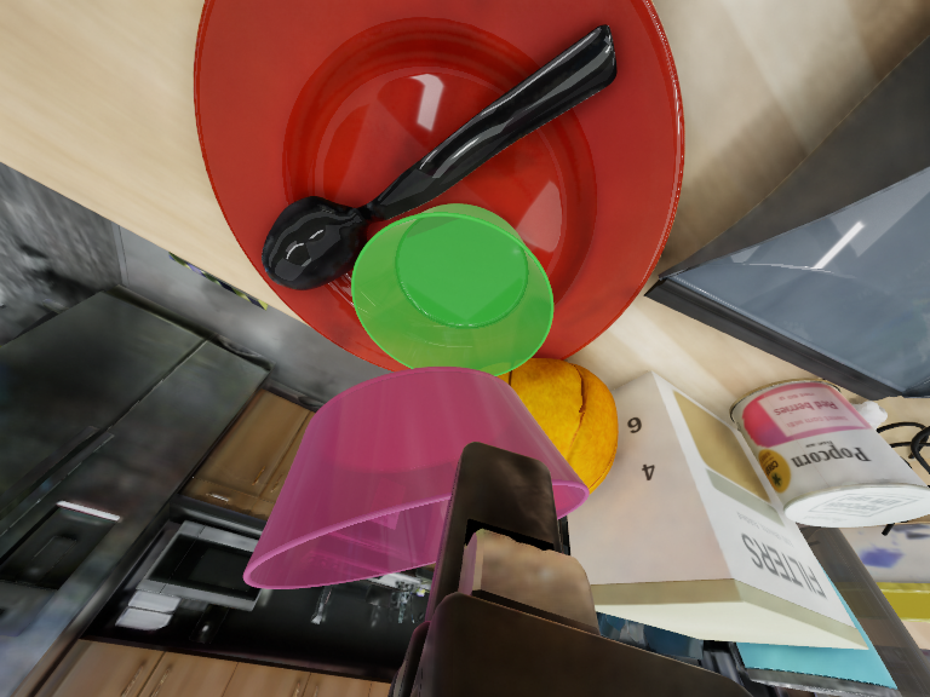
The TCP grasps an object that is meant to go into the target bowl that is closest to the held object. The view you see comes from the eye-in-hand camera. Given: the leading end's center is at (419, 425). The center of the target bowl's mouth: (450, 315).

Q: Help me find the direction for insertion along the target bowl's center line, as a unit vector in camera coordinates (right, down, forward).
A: [0.13, -0.70, 0.70]

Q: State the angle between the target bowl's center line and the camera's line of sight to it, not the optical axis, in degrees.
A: 40

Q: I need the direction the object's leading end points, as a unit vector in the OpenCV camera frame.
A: [-0.22, -0.75, 0.63]

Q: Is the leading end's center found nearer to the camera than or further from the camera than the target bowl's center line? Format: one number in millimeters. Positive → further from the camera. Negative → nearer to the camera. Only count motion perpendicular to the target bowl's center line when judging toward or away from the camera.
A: +15.2

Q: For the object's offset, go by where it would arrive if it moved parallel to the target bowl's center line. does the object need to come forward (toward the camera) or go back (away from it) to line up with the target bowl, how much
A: forward, 15.2 mm

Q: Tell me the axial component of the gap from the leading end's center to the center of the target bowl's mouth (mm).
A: 66.8

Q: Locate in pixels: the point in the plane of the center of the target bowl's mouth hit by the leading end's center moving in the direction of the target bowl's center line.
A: (444, 333)

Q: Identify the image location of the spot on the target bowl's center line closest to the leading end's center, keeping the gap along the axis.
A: (425, 409)

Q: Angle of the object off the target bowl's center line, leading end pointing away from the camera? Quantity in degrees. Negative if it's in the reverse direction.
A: 0

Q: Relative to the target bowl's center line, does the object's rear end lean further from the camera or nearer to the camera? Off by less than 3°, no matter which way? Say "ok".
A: ok

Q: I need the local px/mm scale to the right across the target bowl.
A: 1.7

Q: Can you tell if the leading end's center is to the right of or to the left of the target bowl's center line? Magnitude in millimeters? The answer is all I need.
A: 0.6 mm left

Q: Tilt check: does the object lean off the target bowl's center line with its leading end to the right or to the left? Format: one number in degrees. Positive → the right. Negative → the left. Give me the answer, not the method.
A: -21

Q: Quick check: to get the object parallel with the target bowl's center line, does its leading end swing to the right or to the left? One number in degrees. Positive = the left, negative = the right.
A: -21
